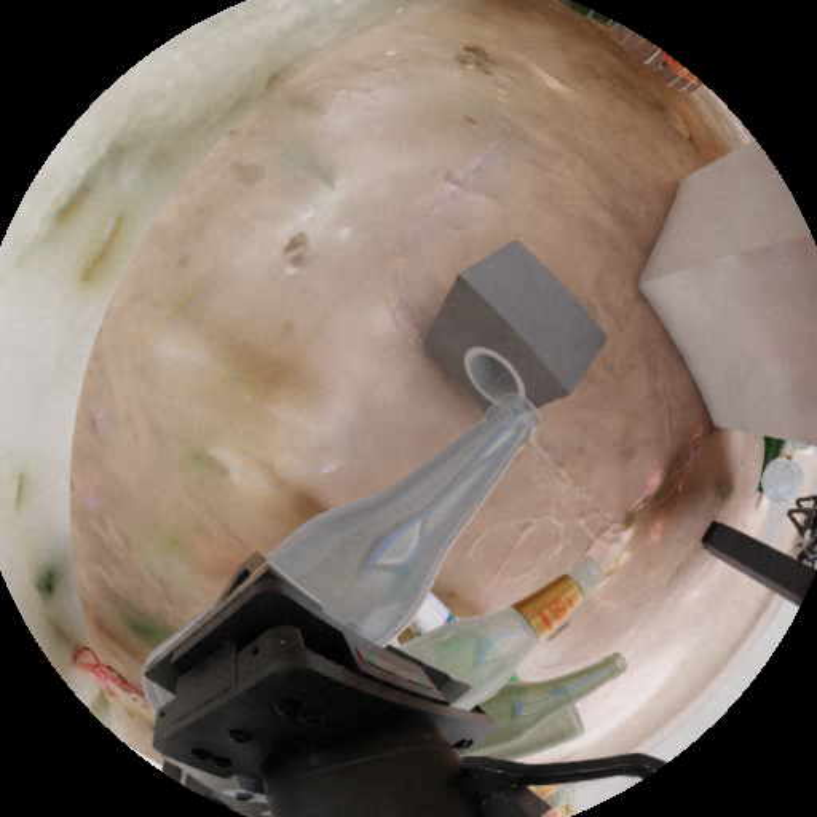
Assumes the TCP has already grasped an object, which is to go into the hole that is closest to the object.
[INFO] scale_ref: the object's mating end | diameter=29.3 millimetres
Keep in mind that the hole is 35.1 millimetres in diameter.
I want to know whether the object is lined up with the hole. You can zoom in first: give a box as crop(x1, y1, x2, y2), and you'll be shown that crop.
crop(350, 250, 630, 530)
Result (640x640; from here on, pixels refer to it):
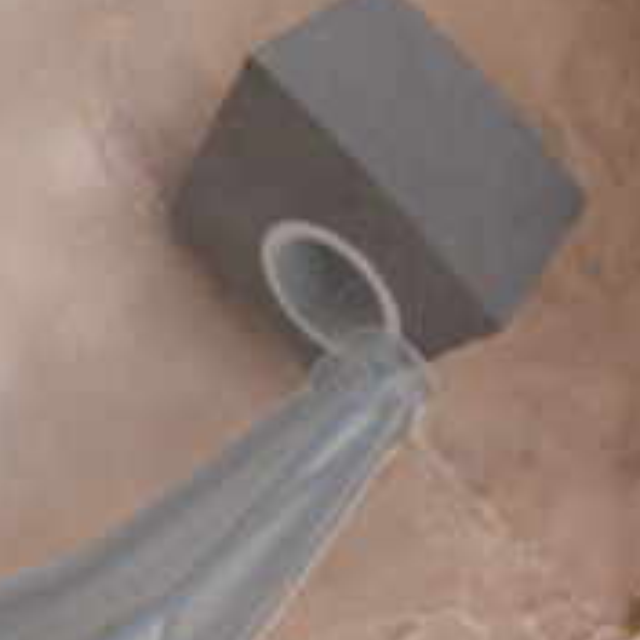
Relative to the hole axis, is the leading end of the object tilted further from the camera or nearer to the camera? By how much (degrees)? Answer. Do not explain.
0 deg
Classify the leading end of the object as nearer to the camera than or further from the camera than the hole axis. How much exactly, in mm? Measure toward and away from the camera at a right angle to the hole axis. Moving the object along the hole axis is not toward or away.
Further, 2 mm
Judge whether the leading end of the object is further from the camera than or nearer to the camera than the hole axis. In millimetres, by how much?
Further, 2 mm
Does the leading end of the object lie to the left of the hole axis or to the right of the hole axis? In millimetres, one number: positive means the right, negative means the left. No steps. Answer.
24
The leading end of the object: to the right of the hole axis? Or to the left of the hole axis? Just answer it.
Right
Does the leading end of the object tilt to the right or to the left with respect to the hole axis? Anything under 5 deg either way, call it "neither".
neither
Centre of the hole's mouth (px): x=328, y=295
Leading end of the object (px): x=394, y=366
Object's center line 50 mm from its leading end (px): x=263, y=508
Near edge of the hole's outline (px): x=352, y=262
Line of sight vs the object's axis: 58 deg
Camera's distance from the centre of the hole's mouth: 17.5 cm
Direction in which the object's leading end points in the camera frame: [0.72, -0.63, 0.29]
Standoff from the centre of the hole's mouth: 0 mm
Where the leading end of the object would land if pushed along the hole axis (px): x=394, y=365
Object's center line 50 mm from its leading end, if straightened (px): x=264, y=509
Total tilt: 0 deg
